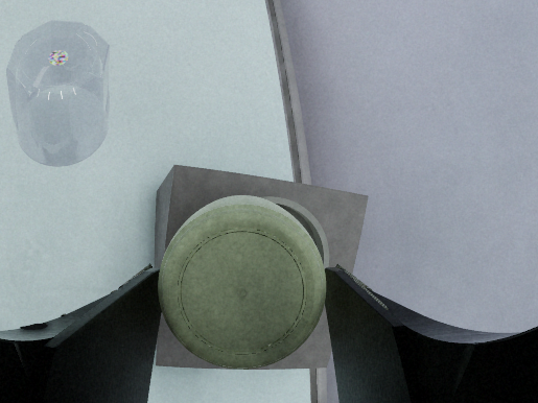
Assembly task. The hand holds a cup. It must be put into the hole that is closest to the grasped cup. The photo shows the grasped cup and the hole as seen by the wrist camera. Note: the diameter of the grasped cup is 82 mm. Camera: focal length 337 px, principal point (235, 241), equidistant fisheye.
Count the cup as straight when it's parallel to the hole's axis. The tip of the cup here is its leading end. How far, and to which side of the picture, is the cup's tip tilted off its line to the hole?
11.8° to the right
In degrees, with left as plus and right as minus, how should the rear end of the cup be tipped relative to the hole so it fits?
-11.8°
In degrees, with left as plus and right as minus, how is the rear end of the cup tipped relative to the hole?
+11.8°
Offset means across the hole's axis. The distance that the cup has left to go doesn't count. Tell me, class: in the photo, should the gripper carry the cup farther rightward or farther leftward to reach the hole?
It should carry it farther rightward.
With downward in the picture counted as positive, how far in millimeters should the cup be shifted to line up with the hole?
+7 mm
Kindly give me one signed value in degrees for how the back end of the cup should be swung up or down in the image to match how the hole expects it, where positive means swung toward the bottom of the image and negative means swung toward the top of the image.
+11.0°
